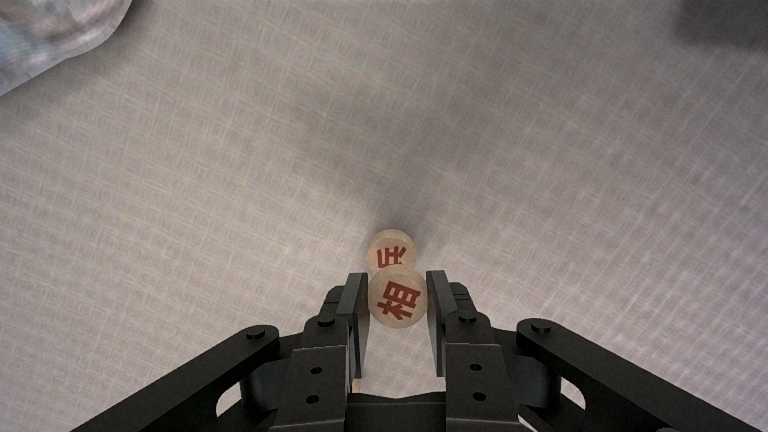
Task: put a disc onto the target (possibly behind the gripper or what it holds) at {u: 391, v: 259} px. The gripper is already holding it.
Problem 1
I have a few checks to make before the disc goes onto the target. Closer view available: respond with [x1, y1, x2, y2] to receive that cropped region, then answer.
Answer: [340, 210, 460, 330]
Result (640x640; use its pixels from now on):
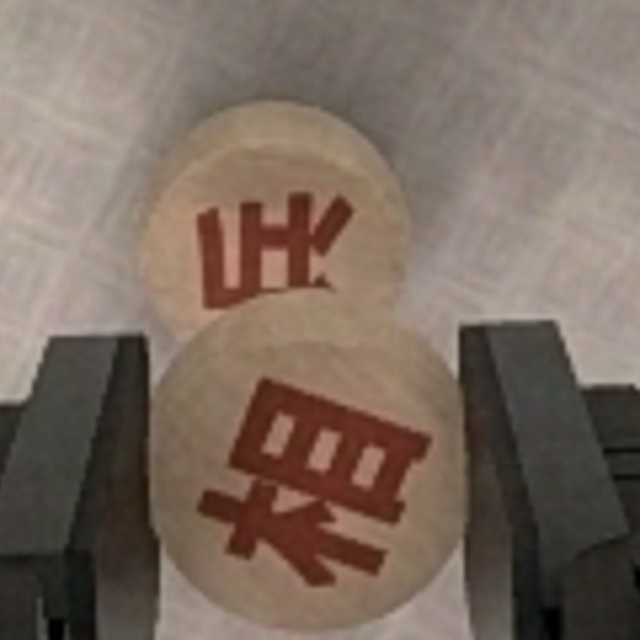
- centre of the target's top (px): (273, 264)
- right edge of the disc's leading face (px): (463, 427)
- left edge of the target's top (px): (141, 268)
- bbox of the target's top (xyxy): [143, 143, 404, 381]
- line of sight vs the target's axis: 26°
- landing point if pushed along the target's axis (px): (301, 264)
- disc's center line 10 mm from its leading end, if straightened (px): (311, 501)
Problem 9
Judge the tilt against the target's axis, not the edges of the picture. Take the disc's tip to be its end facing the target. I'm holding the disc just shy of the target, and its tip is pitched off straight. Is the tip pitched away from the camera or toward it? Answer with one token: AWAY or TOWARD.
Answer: AWAY
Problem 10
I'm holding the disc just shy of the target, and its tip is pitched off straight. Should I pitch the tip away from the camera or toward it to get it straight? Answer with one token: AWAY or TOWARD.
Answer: TOWARD
